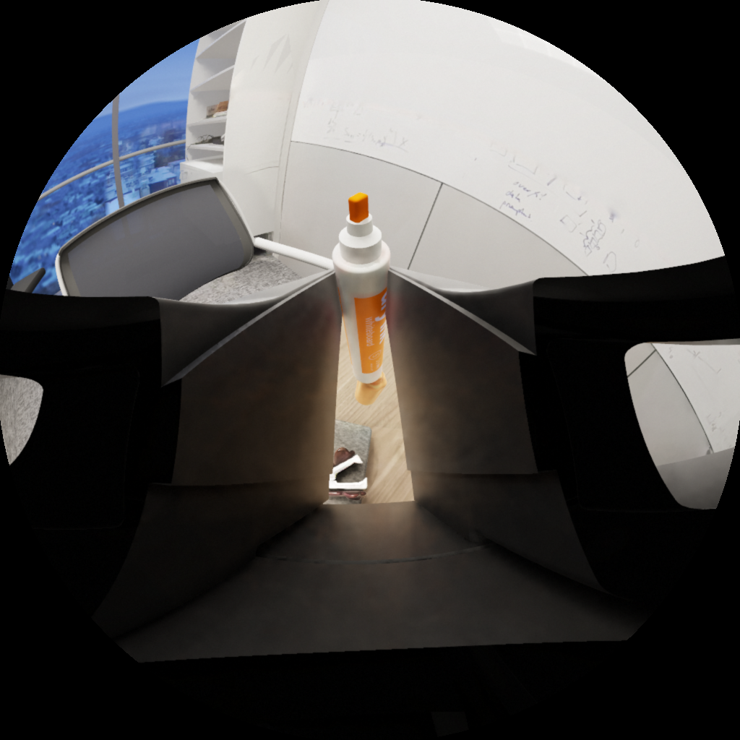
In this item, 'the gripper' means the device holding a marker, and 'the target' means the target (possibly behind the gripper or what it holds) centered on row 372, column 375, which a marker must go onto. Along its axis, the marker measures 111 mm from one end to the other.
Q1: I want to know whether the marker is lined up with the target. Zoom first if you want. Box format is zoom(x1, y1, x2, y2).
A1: zoom(320, 320, 420, 420)
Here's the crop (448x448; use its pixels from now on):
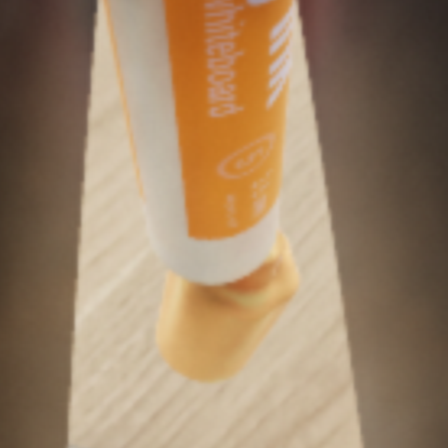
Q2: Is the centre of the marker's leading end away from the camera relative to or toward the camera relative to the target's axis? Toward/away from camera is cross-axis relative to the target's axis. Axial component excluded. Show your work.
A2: Leading end at (212, 224), target at (249, 235)
Gap along the axis ≈ 6.4 mm
Pushed straight on, it lands at (201, 251)
Its miss has a component of 33.0 px toward the camera
Scale that way ≈ 5.51 px/mm
Offset = 33.0 / 5.51 = 6.0 mm
Final answer: toward
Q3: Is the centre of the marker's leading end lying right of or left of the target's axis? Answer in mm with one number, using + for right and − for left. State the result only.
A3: -5.3
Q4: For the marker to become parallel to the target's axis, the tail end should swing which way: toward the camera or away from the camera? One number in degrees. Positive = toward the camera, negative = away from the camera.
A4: -20
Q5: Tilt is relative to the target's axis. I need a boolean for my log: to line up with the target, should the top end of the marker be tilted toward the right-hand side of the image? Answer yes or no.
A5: yes
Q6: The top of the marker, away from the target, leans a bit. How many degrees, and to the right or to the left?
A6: 9° to the left
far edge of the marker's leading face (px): (232, 167)
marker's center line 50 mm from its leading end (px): (202, 24)
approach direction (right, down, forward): [-0.24, 0.60, 0.76]
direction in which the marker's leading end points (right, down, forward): [0.01, 0.38, 0.92]
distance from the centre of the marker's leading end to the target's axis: 8.0 mm
